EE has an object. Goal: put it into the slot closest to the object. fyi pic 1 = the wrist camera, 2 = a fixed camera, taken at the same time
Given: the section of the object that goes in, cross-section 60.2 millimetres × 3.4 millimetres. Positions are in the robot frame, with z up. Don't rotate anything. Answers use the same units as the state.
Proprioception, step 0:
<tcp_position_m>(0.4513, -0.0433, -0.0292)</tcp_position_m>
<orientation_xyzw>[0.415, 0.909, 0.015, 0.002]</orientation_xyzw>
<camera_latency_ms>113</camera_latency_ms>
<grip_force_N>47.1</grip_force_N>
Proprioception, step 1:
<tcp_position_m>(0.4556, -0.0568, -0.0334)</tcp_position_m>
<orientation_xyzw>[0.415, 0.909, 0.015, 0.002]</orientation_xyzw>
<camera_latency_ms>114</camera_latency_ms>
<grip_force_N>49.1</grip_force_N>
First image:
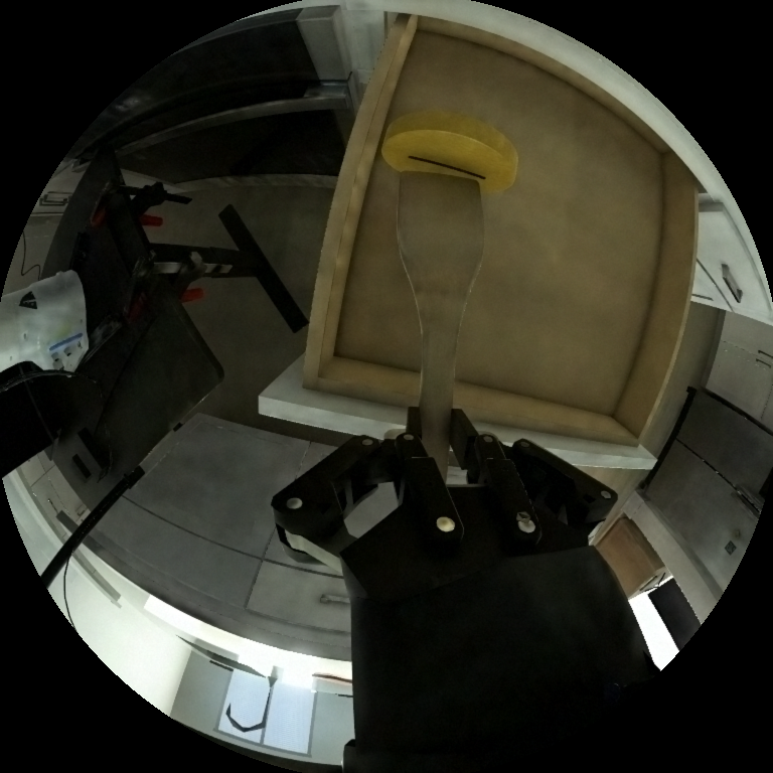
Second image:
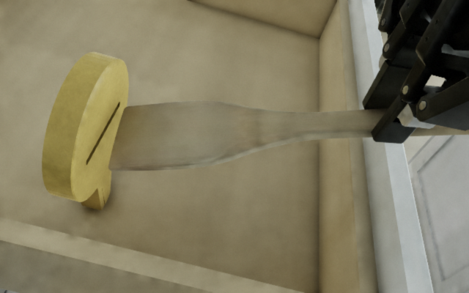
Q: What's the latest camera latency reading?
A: 114 ms
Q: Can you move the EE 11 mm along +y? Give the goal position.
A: (0.4556, -0.0458, -0.0334)
